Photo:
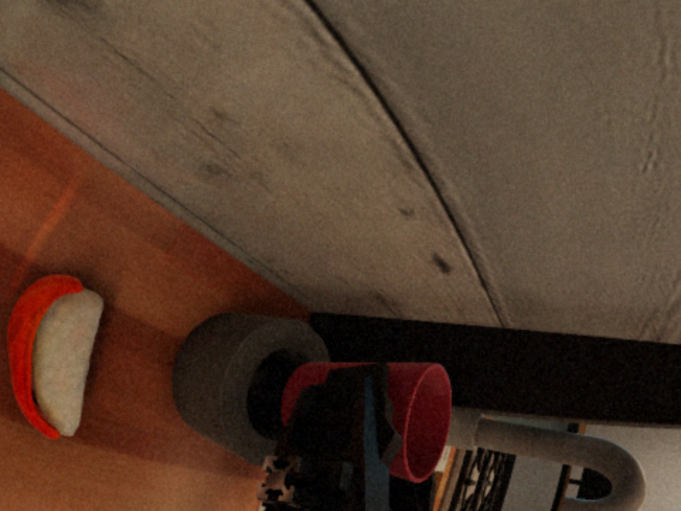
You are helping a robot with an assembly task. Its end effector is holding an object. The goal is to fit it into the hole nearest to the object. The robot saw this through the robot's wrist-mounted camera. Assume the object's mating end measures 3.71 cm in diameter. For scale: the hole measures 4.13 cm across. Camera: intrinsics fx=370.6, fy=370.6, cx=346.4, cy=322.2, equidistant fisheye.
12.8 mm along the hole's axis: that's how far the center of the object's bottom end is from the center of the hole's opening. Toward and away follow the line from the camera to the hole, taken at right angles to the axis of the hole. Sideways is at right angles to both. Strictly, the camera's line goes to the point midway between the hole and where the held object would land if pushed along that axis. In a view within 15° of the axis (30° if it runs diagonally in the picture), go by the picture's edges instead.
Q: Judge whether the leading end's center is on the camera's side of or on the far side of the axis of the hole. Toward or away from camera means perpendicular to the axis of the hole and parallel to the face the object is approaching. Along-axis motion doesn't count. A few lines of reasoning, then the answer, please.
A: Leading end at (308, 402), hole at (284, 394)
Gap along the axis ≈ 12.8 mm
Pushed straight in, it lands at (287, 395)
Its miss has a component of 3.0 px away from the camera
Scale that way ≈ 1.6 px/mm
Offset = 3.0 / 1.6 = 1.9 mm
Final answer: far side

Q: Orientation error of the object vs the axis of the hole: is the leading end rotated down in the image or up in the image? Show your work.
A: Leading end at (308, 402)
50 mm back along its center line: (419, 421)
If it were straight, that would be at (416, 431)
The difference has a component of 9.9 px up in the image
At about 2.9 px/mm, that's 9.9 / 2.9 = 3.4 mm
Its back end leans asin(3.4 / 50) = 4° that way, so its leading end points down in the image
Final answer: down

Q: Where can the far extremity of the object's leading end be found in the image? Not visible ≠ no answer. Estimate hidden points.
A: (331, 408)

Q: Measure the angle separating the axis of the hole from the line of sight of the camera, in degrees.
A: 45°

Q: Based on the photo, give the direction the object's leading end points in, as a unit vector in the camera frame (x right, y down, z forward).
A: [-0.82, -0.02, 0.58]
